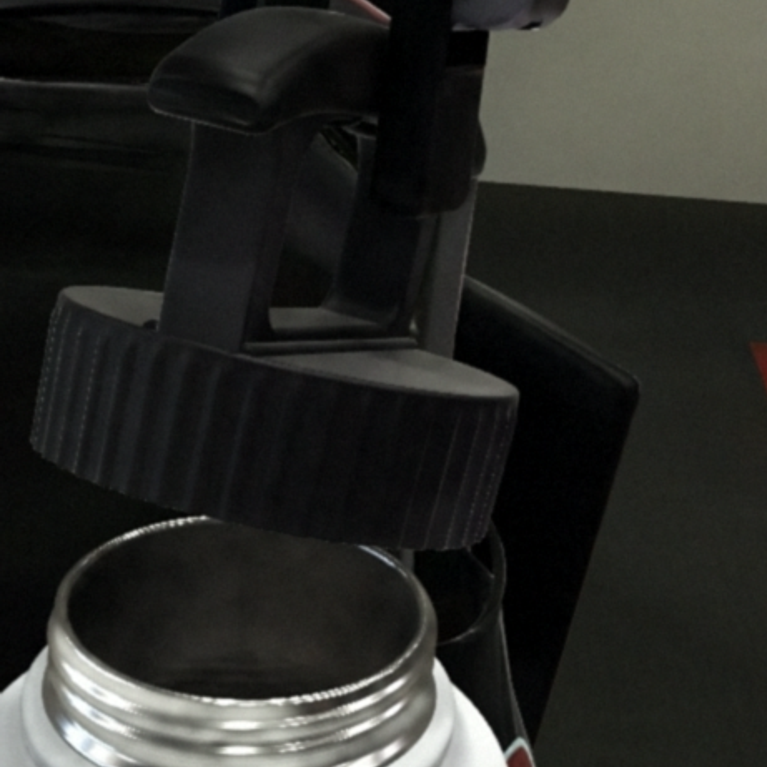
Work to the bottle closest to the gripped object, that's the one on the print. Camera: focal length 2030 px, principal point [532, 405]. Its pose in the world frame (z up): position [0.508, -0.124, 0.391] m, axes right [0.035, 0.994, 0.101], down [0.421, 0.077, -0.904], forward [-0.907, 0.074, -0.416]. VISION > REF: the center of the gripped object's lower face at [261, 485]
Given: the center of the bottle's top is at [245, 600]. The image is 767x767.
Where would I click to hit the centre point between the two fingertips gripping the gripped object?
[330, 186]
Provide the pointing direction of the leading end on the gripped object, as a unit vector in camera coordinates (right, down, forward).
[-0.23, 0.97, 0.11]
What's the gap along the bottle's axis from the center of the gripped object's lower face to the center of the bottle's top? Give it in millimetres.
21 mm
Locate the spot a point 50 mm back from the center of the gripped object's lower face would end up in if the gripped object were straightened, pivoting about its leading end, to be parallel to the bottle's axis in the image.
[277, 163]
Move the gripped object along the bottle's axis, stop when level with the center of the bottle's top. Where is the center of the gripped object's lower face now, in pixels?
[255, 608]
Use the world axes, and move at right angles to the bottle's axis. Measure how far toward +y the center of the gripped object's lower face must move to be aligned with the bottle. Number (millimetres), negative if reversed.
-2
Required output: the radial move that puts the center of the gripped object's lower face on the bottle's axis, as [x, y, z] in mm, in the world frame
[-2.2, -1.7, 0.0]
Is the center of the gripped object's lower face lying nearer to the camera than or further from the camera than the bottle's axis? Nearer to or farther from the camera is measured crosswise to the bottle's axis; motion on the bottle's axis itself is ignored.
nearer
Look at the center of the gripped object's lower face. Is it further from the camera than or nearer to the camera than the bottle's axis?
nearer
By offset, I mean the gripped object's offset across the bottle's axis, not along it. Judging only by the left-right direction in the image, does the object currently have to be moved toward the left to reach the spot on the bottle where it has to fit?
Yes
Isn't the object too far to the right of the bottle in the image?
Yes
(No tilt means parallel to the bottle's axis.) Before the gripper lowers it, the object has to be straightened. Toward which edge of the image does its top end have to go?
Left
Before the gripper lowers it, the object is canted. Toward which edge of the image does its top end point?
Right
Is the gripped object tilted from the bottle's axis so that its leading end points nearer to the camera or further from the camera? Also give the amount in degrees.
nearer, 17°
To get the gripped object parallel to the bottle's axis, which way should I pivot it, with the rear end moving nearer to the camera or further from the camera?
nearer
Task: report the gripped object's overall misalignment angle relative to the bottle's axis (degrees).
20°
